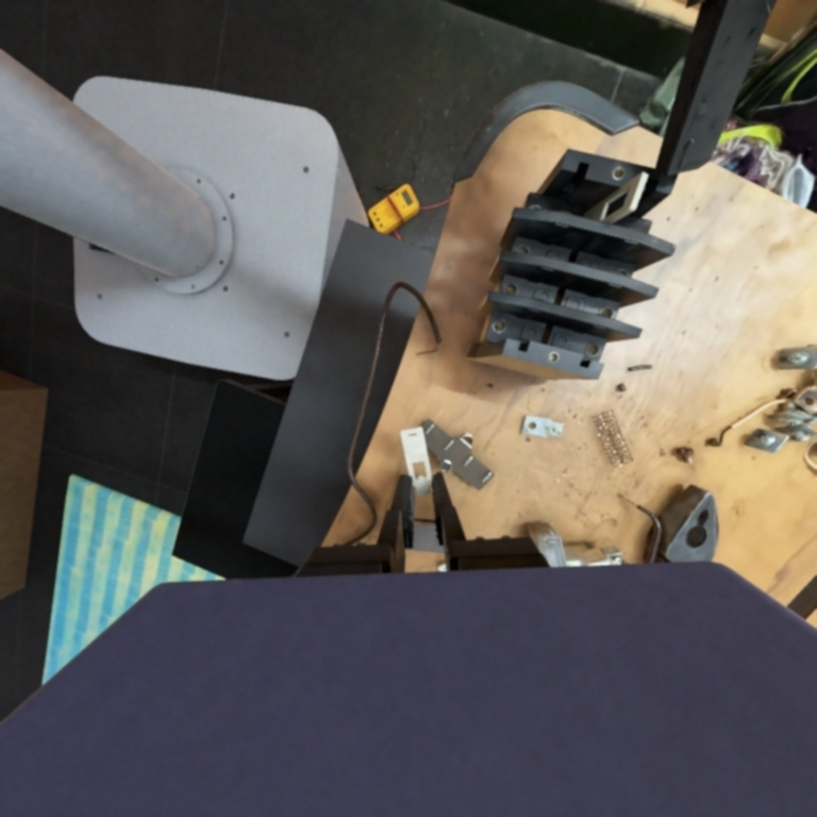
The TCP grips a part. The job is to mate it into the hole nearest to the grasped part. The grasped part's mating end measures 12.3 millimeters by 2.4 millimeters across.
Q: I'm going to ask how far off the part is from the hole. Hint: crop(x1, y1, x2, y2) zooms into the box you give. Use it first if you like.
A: crop(380, 420, 500, 540)
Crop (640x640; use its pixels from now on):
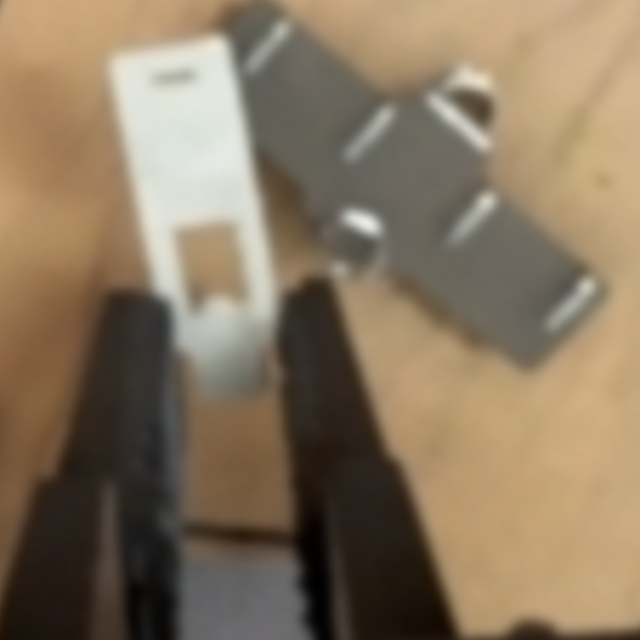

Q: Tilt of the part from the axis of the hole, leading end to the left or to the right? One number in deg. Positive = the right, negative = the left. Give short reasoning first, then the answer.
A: Leading end at [235, 394]
30 mm back along its center line: [183, 130]
If it were straight, that would be at [251, 125]
The difference has a component of 67.4 px to the left
At about 9.62 px/mm, that's 67.4 / 9.62 = 7.0 mm
Its back end leans asin(7.0 / 30) = 13° that way, so its leading end points to the right
So: 13

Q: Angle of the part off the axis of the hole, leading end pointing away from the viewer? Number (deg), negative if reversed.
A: 2

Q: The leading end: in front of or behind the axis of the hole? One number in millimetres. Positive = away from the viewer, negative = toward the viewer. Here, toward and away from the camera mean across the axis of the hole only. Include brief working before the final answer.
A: Leading end at [235, 394], hole at [233, 534]
Gap along the axis ≈ 12.7 mm
Pushed straight in, it lands at [229, 503]
Its miss has a component of 30.2 px away from the viewer
Scale that way ≈ 5.52 px/mm
Offset = 30.2 / 5.52 = 5.5 mm
So: 5.5

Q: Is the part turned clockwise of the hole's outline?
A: Yes.

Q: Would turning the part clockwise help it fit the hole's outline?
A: No.

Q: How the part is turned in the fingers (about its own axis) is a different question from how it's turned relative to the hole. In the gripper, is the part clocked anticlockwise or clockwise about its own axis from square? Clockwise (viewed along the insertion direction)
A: Clockwise

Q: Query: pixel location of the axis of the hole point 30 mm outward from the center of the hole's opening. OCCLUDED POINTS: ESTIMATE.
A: [249, 262]

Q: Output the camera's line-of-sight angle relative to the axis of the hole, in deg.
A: 57
